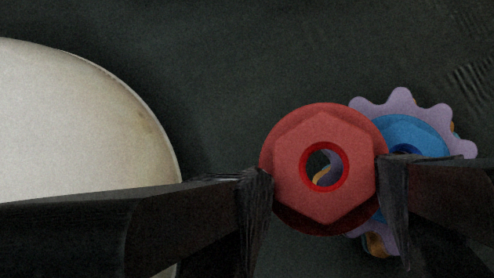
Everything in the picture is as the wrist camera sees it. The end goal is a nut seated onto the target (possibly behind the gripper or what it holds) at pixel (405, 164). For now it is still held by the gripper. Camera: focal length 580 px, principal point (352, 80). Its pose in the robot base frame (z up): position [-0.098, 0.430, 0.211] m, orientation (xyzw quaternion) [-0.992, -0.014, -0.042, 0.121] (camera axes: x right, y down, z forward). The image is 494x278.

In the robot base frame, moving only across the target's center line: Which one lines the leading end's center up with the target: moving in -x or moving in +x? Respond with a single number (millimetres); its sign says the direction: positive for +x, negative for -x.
23.8
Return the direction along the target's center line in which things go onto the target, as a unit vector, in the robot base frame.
[0.00, 0.00, -1.00]
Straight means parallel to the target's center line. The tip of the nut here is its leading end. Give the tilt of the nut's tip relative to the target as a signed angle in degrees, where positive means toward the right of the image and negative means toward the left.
+3°
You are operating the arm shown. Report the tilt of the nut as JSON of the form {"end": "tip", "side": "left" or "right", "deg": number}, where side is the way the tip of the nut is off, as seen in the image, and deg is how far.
{"end": "tip", "side": "right", "deg": 3}
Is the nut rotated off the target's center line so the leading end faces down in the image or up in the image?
up
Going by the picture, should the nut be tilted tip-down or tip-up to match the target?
tip-down
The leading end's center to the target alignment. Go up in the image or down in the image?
up
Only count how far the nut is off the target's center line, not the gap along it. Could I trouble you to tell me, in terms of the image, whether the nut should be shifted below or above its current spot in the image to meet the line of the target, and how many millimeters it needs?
Above, 2.6 mm
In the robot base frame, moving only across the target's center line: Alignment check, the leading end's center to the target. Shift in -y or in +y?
+y
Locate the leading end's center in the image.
(325, 168)
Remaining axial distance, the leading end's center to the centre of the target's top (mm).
Hard to tell from nearly end-on: about 10 to 28 mm. A side view would help.
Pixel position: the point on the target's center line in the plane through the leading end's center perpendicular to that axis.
(414, 159)
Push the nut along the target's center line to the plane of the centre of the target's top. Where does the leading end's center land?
(322, 172)
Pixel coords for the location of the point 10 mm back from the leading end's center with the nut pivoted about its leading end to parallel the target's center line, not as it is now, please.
(326, 164)
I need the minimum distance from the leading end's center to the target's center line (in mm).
24.0 mm
